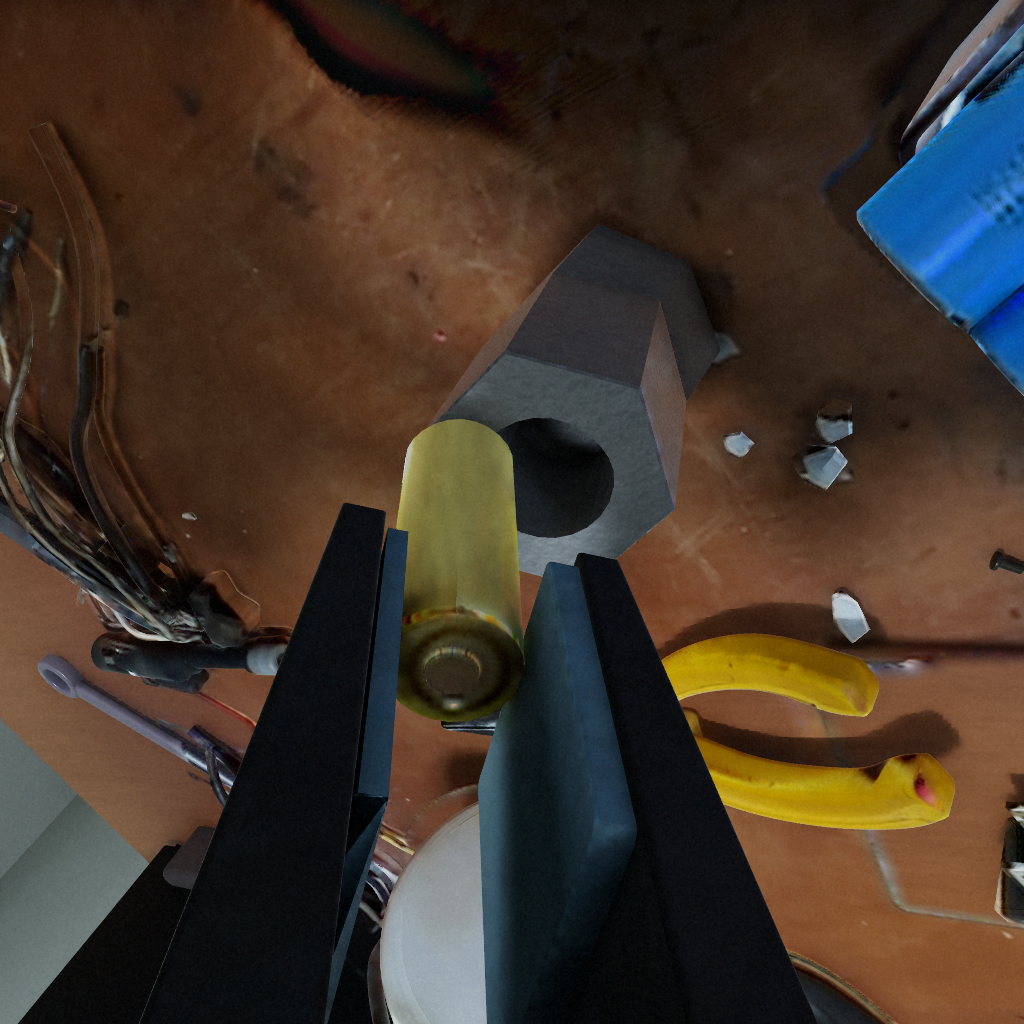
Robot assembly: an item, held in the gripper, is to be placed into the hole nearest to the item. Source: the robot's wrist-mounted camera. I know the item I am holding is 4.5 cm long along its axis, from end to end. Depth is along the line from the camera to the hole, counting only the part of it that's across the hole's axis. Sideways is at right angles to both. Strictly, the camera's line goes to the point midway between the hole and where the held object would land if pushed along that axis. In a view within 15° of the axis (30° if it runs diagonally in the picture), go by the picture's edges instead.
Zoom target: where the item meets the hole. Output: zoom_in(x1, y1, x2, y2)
zoom_in(180, 170, 740, 730)
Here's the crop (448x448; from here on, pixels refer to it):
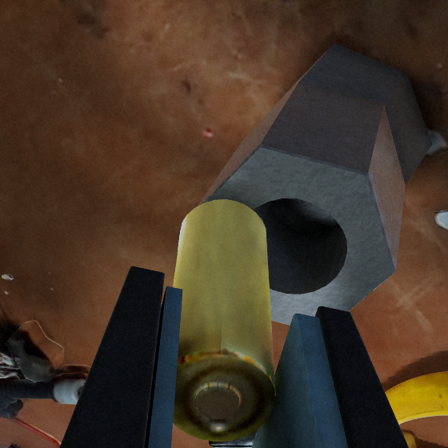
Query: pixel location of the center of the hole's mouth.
(291, 244)
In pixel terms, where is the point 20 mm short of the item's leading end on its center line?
(221, 294)
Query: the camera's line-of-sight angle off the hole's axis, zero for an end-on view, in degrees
25.4
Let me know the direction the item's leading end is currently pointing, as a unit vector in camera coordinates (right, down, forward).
[-0.03, -0.49, 0.87]
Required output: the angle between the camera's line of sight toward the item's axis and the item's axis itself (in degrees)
26.8
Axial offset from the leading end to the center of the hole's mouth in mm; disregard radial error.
4 mm
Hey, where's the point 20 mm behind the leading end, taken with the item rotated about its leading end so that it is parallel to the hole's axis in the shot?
(193, 285)
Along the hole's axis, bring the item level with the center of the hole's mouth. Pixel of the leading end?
(229, 222)
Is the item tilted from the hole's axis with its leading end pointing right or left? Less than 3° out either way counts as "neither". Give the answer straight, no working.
Left
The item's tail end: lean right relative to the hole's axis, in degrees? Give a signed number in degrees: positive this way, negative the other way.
+12.3
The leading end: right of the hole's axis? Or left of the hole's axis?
Left
